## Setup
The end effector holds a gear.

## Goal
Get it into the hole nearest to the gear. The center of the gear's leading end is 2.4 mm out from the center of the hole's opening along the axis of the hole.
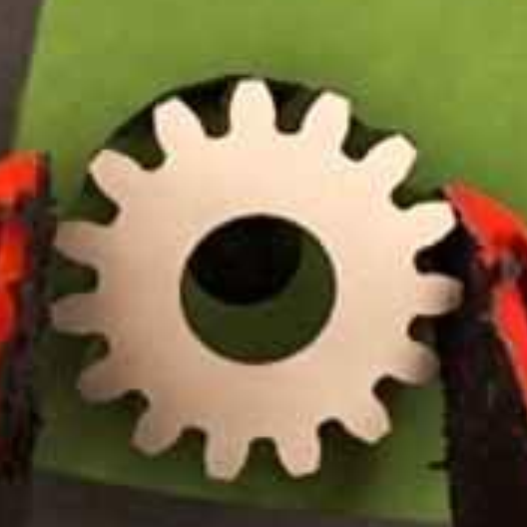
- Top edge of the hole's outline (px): (241, 74)
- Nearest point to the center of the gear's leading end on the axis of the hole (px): (242, 245)
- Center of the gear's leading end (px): (243, 248)
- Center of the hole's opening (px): (241, 243)
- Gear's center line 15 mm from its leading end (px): (251, 270)
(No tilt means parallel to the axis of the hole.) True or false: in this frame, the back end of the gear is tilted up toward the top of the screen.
False
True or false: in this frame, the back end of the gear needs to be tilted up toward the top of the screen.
True
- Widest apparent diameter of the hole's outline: 337 px
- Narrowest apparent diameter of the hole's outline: 328 px
